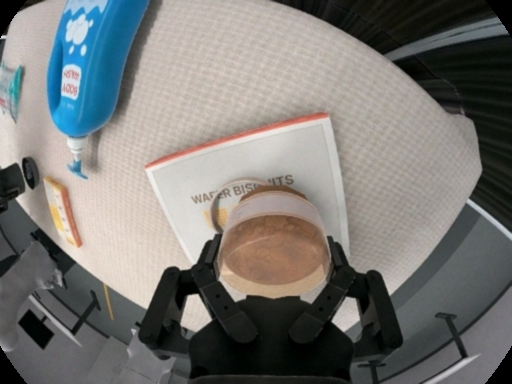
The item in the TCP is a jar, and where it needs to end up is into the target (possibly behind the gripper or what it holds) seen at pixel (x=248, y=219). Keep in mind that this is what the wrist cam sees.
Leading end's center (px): (273, 219)
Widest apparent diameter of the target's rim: 77 px
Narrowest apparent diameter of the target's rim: 65 px
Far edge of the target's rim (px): (243, 248)
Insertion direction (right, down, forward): [0.12, -0.41, 0.91]
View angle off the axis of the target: 33°
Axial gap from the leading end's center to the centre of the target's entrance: 8.9 mm
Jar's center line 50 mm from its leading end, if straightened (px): (270, 255)

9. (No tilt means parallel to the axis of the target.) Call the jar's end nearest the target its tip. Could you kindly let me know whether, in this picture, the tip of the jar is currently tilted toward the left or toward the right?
The tip is tilted toward the left.

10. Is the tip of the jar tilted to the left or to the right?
The tip is tilted to the left.

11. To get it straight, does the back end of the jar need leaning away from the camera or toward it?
Toward the camera

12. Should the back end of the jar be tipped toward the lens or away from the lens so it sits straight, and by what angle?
Toward the lens, 7°

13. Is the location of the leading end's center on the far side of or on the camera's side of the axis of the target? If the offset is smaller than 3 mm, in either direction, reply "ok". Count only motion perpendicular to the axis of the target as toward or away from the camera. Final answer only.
Camera's side

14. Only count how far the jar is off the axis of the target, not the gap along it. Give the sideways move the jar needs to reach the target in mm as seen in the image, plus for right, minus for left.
-24.5 mm

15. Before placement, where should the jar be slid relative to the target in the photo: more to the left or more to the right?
It should be slid more to the left.
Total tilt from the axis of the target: 9°
